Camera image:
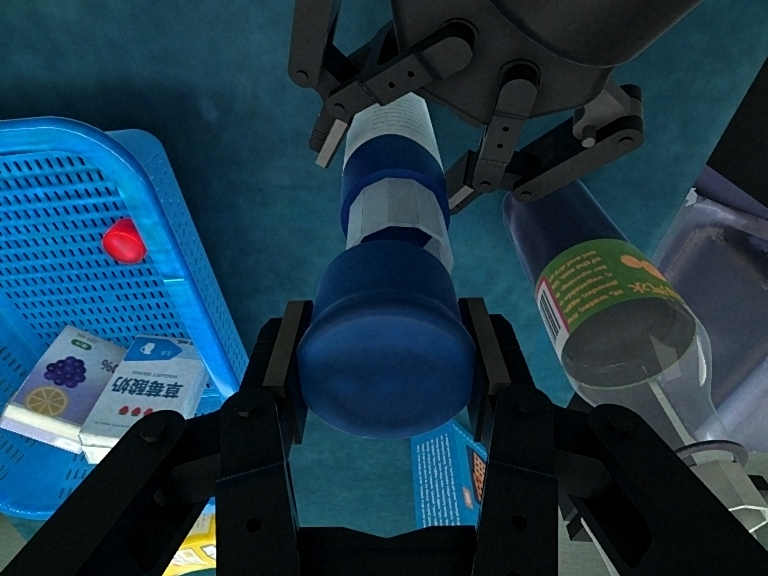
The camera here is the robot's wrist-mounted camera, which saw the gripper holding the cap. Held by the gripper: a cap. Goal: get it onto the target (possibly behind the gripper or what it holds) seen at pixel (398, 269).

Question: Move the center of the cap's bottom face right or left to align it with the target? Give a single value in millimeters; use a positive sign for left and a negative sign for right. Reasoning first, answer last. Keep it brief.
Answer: Leading end at (385, 300), target at (398, 269)
Gap along the axis ≈ 17.3 mm
Pushed straight on, it lands at (385, 269)
Its miss has a component of 13.5 px left
Scale that way ≈ 2.78 px/mm
Offset = 13.5 / 2.78 = 4.9 mm
Final answer: -4.9

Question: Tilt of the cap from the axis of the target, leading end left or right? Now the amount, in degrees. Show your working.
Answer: Leading end at (385, 300)
30 mm back along its center line: (386, 363)
If it were straight, that would be at (387, 369)
The difference has a component of 0.7 px left
At about 3.61 px/mm, that's 0.7 / 3.61 = 0.2 mm
Its tail end leans asin(0.2 / 30) = 0° that way
Final answer: 0°

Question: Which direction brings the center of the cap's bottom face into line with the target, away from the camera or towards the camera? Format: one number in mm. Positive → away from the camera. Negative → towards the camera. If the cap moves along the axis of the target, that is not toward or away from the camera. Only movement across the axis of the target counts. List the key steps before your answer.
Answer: Leading end at (385, 300), target at (398, 269)
Gap along the axis ≈ 17.3 mm
Pushed straight on, it lands at (385, 269)
Its miss has a component of 0.7 px towards the camera
Scale that way ≈ 2.25 px/mm
Offset = 0.7 / 2.25 = 0.3 mm
Final answer: 0.3

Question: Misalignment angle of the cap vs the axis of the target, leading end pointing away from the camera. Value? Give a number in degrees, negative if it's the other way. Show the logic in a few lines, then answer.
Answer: If it were straight, the cap would be seen about 40° from end-on
It's seen about 36° from end-on
Its tail end leans 40 - 36 = 4° towards the camera, so its leading end points away from the camera
Final answer: 4

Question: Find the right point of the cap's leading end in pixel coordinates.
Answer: (454, 297)

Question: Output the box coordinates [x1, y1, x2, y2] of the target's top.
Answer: [344, 221, 453, 310]

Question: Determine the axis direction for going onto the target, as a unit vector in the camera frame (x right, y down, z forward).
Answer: [-0.01, -0.62, 0.78]

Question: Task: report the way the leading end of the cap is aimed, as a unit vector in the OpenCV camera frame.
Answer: [0.00, -0.56, 0.83]

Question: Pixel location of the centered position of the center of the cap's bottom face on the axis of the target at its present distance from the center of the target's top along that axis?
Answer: (400, 300)
